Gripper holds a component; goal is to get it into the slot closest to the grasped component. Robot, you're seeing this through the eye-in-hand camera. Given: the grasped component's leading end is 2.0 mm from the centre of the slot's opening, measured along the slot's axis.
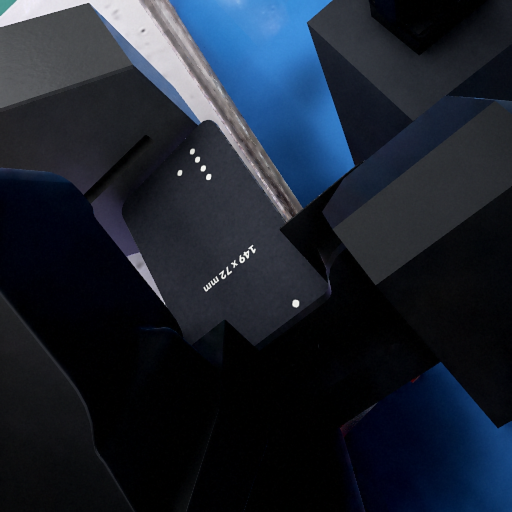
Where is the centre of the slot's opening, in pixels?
[96, 190]

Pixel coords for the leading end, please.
[162, 163]

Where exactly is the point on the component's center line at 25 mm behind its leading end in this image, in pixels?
[182, 198]

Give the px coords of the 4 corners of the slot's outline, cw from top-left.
[40, 236], [145, 134], [155, 141], [52, 240]

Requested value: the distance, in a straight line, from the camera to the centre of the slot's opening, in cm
22.7 cm

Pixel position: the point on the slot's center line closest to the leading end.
[98, 192]

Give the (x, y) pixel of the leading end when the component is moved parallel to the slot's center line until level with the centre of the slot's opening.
[160, 161]

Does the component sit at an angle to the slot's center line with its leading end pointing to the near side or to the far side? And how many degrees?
near side, 1°

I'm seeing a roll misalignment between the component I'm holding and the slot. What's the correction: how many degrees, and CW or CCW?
6° CW

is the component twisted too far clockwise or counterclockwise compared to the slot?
counterclockwise

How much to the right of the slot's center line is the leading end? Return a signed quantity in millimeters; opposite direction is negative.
34.8
